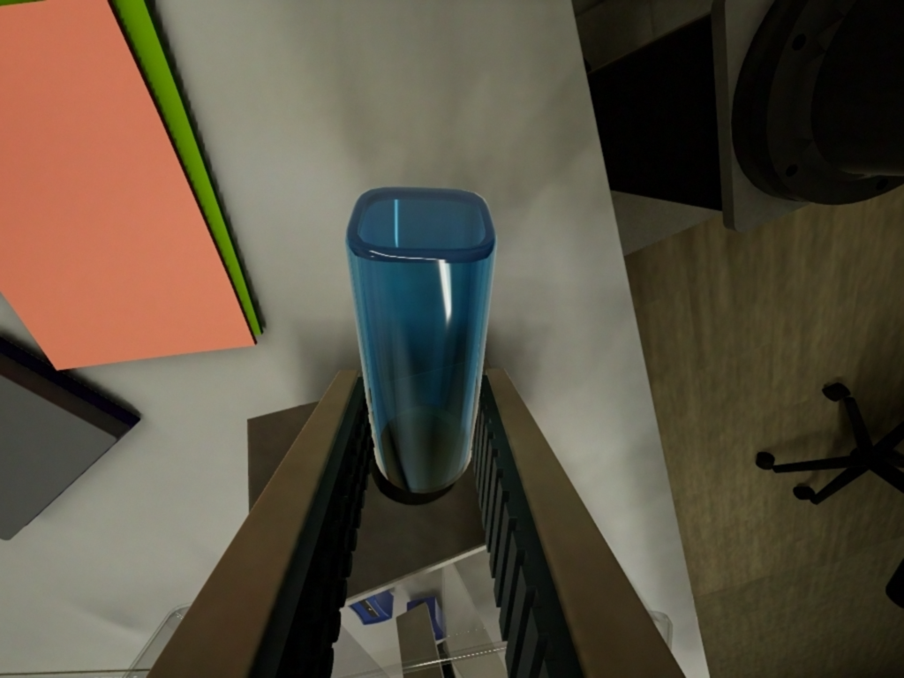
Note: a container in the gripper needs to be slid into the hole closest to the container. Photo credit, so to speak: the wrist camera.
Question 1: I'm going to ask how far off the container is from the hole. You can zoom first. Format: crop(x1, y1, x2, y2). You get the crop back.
crop(240, 170, 670, 600)
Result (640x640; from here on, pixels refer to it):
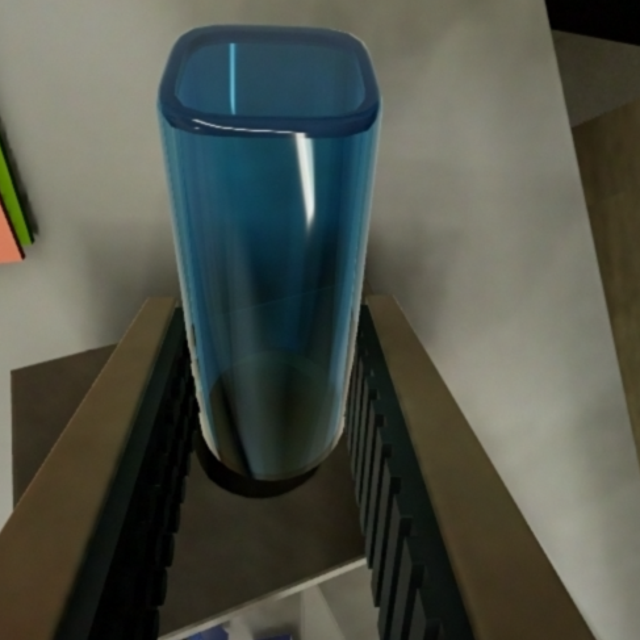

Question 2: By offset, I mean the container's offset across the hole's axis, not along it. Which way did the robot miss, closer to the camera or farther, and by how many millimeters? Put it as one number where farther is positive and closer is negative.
-2.8 mm

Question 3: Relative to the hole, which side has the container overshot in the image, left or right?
Right

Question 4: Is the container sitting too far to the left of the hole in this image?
No

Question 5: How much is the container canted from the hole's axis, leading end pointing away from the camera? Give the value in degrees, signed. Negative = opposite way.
-9
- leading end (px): [273, 406]
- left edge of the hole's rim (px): [192, 426]
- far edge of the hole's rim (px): [262, 359]
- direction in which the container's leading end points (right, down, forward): [-0.05, 0.71, 0.71]
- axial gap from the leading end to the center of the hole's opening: 18.5 mm
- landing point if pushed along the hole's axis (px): [273, 437]
